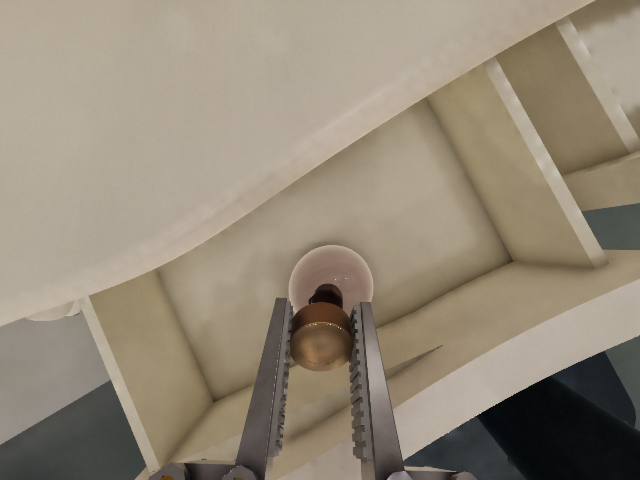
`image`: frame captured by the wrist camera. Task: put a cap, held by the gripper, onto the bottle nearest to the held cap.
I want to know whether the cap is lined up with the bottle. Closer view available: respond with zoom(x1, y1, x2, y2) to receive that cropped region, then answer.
zoom(280, 280, 380, 380)
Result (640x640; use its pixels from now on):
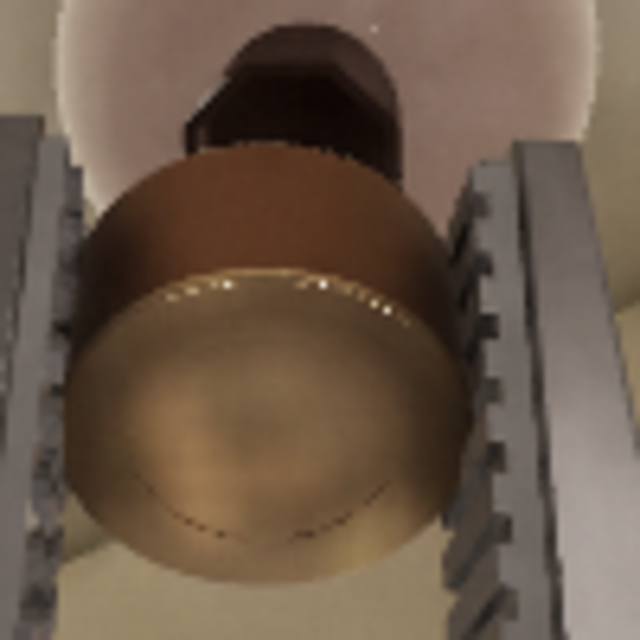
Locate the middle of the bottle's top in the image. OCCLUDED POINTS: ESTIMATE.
(291, 170)
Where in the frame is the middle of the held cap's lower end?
(263, 293)
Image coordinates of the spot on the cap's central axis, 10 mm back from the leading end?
(264, 393)
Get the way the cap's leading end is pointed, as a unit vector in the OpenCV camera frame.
[0.00, -0.40, 0.92]
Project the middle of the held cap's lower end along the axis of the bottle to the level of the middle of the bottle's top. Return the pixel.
(295, 167)
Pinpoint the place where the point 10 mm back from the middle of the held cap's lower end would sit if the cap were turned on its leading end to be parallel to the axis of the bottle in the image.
(251, 338)
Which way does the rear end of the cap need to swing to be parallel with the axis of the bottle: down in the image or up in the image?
up
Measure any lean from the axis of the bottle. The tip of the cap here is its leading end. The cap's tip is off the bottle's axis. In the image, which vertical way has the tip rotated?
Up
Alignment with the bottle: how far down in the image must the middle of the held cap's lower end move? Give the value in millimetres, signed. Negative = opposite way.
0
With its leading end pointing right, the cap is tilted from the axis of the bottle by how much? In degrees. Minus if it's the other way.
-4.6
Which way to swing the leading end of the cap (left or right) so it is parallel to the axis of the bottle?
right
